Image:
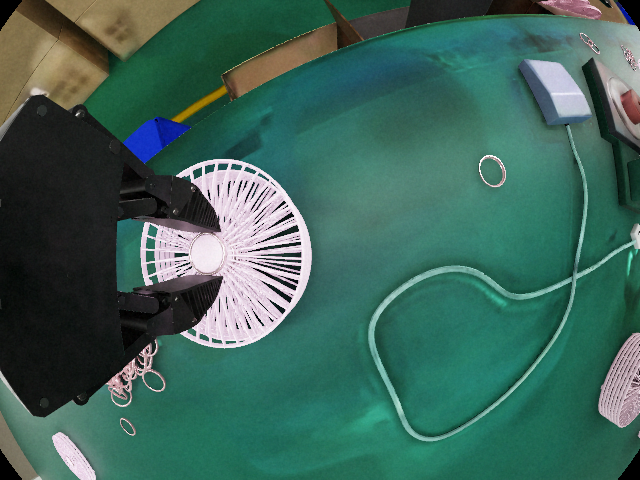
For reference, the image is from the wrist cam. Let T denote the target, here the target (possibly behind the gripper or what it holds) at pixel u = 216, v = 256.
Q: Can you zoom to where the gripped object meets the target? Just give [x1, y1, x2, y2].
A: [60, 130, 330, 400]
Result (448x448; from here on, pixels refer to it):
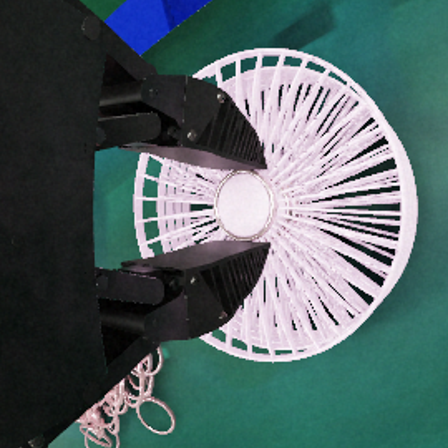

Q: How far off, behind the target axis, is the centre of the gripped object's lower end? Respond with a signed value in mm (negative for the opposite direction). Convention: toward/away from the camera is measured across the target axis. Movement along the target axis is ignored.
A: -2.5

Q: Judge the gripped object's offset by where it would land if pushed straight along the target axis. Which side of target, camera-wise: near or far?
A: Near.

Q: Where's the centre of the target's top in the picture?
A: [260, 209]

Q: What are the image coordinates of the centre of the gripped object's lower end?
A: [255, 205]

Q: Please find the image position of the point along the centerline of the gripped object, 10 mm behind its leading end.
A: [244, 205]

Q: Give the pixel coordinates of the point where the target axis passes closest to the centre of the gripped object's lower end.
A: [250, 209]

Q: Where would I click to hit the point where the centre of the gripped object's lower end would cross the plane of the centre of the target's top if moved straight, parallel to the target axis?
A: [264, 204]

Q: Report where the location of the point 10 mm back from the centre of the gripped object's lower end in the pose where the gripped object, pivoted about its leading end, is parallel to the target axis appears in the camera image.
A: [244, 205]
